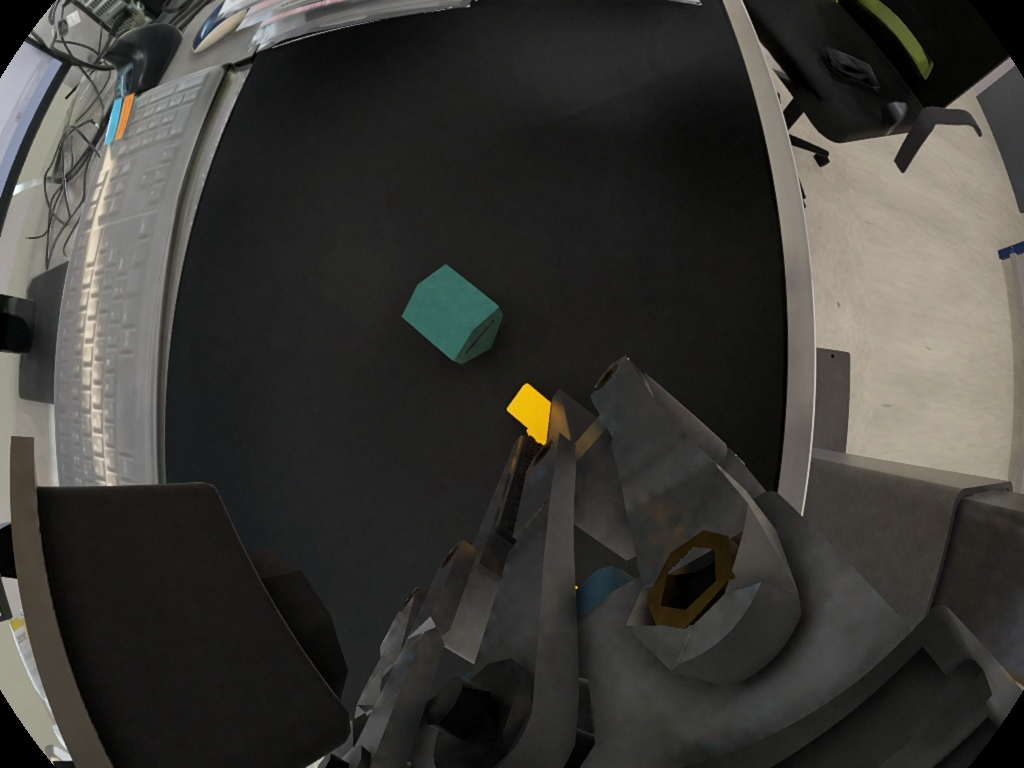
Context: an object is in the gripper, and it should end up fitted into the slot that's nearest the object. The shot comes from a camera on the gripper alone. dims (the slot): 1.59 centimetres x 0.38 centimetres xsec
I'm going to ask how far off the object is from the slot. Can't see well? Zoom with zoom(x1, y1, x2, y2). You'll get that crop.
zoom(370, 300, 530, 460)
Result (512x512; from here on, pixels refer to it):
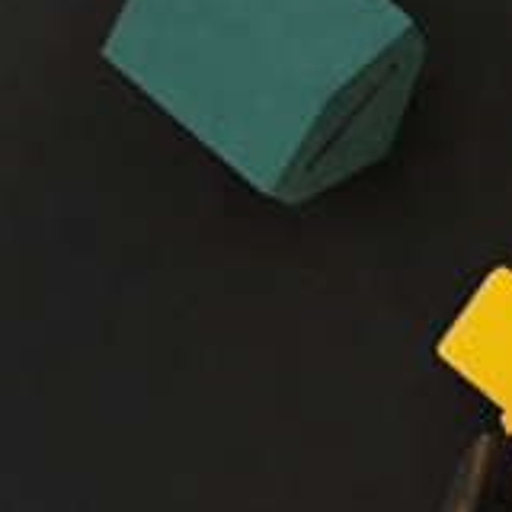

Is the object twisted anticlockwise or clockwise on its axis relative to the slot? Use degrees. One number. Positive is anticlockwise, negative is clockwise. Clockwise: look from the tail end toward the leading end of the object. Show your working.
Across its leading end, its midline runs from (437, 349) to (496, 268)
Matched to the slot, that would run from (427, 355) to (504, 263)
So it's rolled about 32° anticlockwise
Answer: 32

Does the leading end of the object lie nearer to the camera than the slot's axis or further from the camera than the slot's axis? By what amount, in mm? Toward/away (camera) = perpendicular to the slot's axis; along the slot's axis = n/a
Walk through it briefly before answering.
Leading end at (466, 309), slot at (350, 118)
Gap along the axis ≈ 26.3 mm
Pushed straight in, it lands at (308, 176)
Its miss has a component of 5.3 px further from the camera
Scale that way ≈ 1.73 px/mm
Offset = 5.3 / 1.73 = 3.1 mm
Answer: 3.1 mm further

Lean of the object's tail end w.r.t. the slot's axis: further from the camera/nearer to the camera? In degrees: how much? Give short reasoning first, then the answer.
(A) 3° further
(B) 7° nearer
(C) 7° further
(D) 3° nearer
If it were straight, the object would be seen about 86° from end-on
It's seen about 83° from end-on
Its tail end leans 86 - 83 = 3° nearer to the camera, so its leading end points further from the camera
Answer: D
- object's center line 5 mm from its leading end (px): (496, 335)
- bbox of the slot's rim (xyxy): [310, 70, 393, 168]
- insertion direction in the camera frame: [-0.76, -0.64, 0.09]
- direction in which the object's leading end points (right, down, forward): [-0.76, -0.64, 0.14]
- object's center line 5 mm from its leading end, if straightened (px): (496, 335)
